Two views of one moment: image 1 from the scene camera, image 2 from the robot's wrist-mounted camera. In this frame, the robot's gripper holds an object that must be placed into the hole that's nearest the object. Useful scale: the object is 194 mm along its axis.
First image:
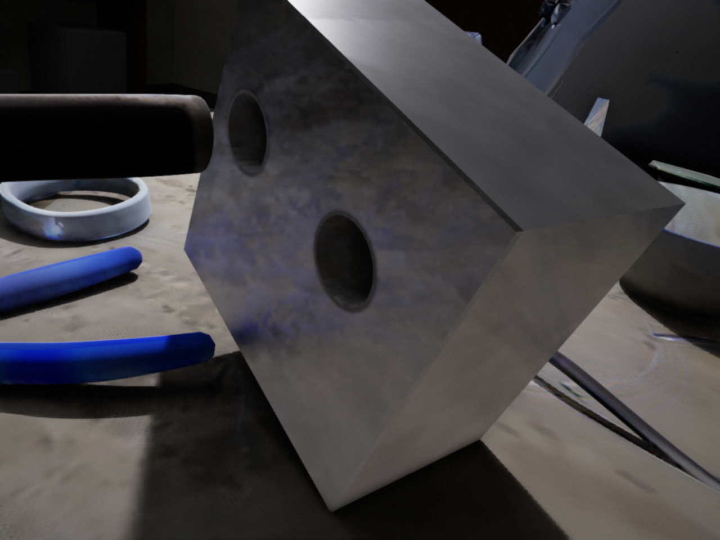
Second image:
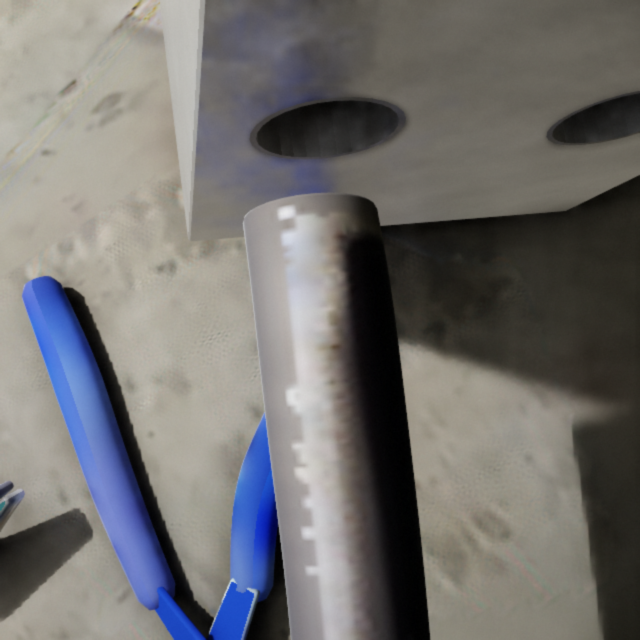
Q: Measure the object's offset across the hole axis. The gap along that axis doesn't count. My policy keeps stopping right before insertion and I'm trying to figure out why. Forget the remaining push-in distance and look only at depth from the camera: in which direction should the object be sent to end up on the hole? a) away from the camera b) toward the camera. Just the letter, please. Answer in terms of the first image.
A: b
